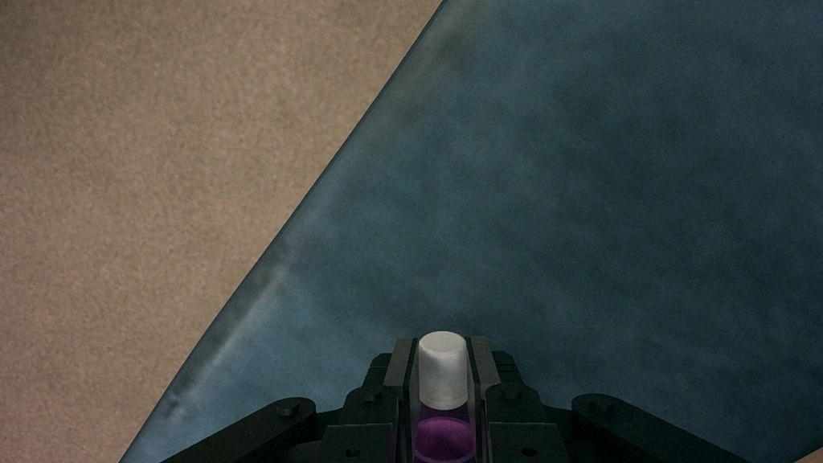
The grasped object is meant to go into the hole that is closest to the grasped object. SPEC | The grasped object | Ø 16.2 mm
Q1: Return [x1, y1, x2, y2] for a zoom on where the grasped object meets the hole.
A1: [340, 293, 510, 463]
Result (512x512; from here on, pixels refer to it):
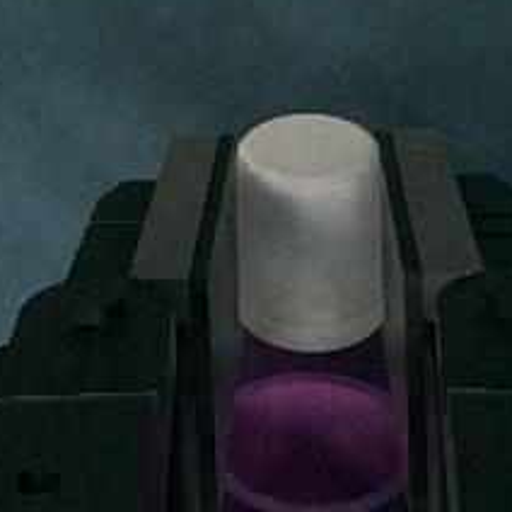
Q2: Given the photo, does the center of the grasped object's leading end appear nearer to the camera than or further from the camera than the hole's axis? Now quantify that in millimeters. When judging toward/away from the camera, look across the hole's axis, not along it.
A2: Further, 3.5 mm
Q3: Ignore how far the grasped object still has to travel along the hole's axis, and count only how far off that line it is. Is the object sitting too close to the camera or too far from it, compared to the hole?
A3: Too far
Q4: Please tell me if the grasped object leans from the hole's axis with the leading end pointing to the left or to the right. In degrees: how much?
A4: 0 degrees
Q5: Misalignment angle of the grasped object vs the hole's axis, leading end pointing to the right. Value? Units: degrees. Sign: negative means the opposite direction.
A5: 0
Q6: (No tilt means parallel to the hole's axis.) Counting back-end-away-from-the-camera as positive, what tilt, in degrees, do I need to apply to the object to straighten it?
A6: 5 degrees
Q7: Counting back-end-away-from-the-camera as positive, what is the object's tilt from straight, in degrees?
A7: -5 degrees
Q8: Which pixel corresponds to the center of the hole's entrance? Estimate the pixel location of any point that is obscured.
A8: (311, 439)
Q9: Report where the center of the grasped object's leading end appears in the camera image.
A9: (311, 301)
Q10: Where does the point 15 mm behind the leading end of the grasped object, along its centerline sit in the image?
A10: (309, 177)
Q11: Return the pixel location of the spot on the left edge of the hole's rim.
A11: (216, 437)
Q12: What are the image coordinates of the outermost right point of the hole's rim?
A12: (408, 441)
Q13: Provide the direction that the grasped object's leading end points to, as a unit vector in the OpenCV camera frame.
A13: [0.03, 0.95, 0.30]
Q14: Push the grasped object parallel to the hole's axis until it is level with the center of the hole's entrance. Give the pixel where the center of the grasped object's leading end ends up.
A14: (312, 418)
